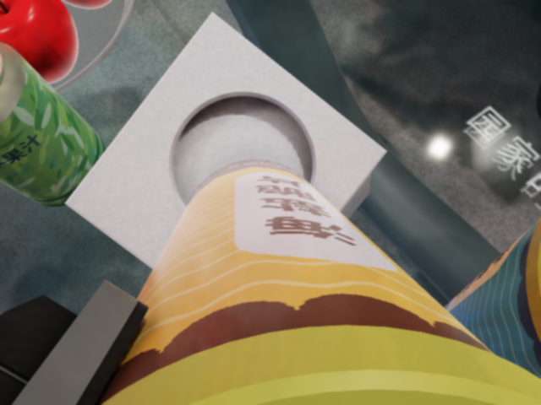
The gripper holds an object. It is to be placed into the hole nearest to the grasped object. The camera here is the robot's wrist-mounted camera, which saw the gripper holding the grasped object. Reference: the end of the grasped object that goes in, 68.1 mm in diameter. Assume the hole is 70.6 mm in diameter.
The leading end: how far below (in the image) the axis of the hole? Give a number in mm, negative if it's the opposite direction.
31
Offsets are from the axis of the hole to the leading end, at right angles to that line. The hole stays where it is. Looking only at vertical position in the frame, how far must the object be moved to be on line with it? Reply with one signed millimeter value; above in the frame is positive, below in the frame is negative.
+31 mm
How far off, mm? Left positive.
-6 mm
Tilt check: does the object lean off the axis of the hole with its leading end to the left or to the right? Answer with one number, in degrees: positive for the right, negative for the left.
-1
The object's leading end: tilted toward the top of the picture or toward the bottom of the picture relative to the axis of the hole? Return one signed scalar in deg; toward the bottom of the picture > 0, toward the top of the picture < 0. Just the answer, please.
-7
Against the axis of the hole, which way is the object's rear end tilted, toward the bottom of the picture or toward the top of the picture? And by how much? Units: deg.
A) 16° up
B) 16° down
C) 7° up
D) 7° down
D
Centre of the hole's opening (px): (242, 165)
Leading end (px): (254, 230)
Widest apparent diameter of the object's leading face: 143 px
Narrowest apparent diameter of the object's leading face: 138 px
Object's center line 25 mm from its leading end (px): (257, 244)
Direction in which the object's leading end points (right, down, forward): [-0.07, -0.17, 0.98]
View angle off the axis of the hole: 1°
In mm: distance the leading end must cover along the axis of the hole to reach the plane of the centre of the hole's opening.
Can't tell exactly when looking along the axis: about 0 to 20 mm. A side view would settle it.
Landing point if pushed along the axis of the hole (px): (254, 229)
